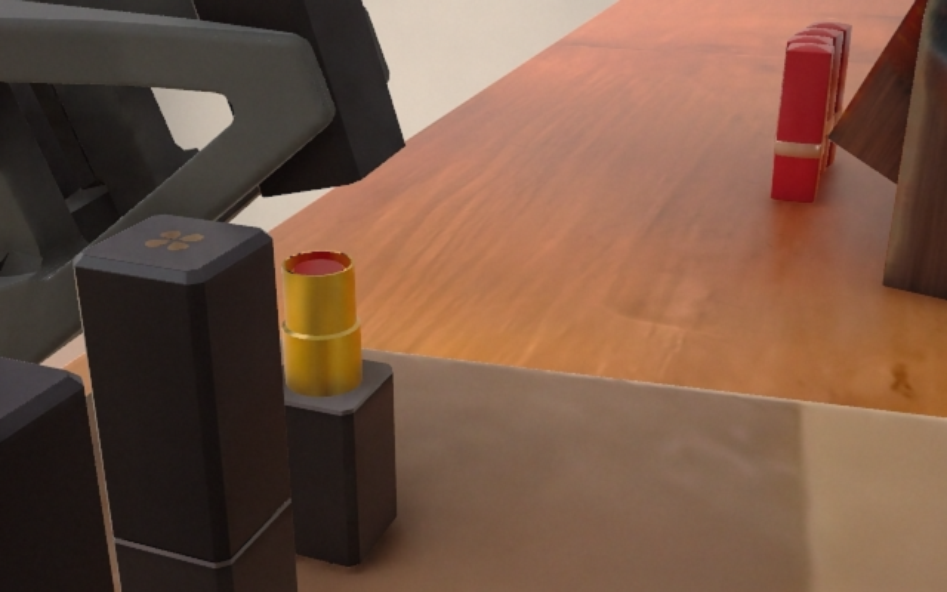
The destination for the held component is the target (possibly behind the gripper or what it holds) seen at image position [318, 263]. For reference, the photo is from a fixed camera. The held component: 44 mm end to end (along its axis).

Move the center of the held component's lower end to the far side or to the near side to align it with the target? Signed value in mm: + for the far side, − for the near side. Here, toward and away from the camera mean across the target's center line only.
0.0

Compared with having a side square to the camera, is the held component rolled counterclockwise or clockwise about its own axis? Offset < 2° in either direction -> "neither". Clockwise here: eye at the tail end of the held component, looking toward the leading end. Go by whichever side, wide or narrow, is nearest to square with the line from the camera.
Clockwise

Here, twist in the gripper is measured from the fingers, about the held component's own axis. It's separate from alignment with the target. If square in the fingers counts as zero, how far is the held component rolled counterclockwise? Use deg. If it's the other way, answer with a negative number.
-2

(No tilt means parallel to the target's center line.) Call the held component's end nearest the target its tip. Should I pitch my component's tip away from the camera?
Yes.

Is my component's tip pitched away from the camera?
No.
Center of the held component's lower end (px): (334, 170)
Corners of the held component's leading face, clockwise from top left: (255, 199), (314, 158), (410, 142), (356, 183)
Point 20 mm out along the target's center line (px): (312, 156)
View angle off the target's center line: 69°
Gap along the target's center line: 17.3 mm
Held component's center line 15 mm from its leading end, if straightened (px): (330, 85)
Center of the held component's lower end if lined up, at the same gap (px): (313, 171)
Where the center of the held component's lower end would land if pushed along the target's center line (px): (338, 262)
